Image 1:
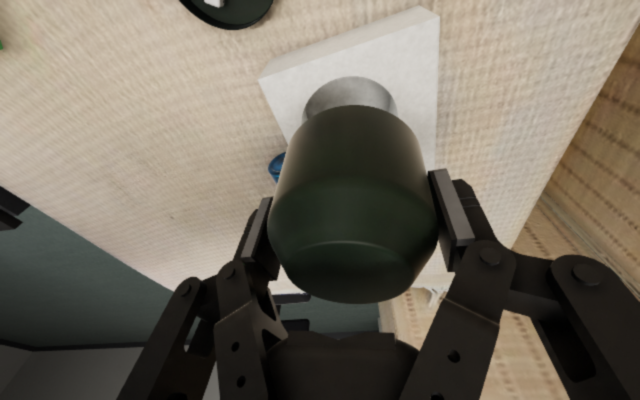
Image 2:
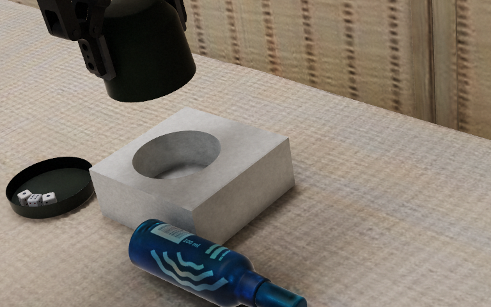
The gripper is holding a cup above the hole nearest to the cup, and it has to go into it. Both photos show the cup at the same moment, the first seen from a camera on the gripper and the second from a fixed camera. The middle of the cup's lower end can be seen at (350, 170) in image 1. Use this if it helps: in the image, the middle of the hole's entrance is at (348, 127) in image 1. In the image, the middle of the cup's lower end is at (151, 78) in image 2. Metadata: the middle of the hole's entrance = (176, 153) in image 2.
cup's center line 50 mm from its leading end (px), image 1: (348, 243)
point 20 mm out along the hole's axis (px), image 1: (350, 140)
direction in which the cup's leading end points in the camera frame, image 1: [0.11, -0.70, 0.70]
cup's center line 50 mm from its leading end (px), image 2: (133, 23)
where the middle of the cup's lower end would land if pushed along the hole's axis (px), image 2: (168, 150)
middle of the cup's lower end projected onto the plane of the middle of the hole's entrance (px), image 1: (346, 114)
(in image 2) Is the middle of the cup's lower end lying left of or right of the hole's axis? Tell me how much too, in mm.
left, 6.5 mm
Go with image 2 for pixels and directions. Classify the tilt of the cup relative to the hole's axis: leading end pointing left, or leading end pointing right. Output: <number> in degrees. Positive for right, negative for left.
4
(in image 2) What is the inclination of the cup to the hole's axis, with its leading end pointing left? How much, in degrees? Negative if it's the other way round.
-4
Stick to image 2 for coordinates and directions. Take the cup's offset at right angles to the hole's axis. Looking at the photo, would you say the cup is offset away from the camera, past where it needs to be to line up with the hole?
Yes
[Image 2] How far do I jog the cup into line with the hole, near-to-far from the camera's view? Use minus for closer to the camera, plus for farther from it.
-9.1 mm
